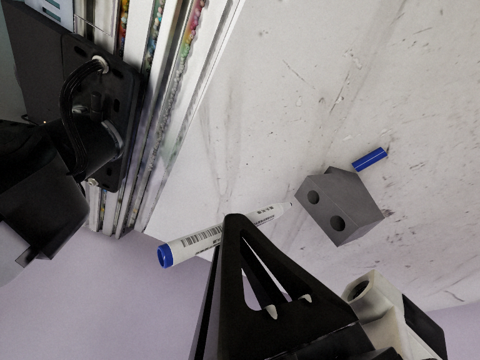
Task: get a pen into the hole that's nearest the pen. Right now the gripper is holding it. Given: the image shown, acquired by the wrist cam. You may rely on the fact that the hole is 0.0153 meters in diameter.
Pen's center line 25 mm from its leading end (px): (276, 210)
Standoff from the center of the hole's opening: 31.3 mm
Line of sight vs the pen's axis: 35°
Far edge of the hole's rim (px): (307, 198)

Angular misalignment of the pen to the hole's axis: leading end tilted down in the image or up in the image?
Up

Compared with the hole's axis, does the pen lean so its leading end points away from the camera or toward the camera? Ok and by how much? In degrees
11° away

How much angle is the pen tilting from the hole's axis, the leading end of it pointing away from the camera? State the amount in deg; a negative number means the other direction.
+11
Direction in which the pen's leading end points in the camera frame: [0.74, -0.14, 0.66]
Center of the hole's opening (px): (313, 197)
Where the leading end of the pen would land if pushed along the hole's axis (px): (312, 200)
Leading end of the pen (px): (291, 204)
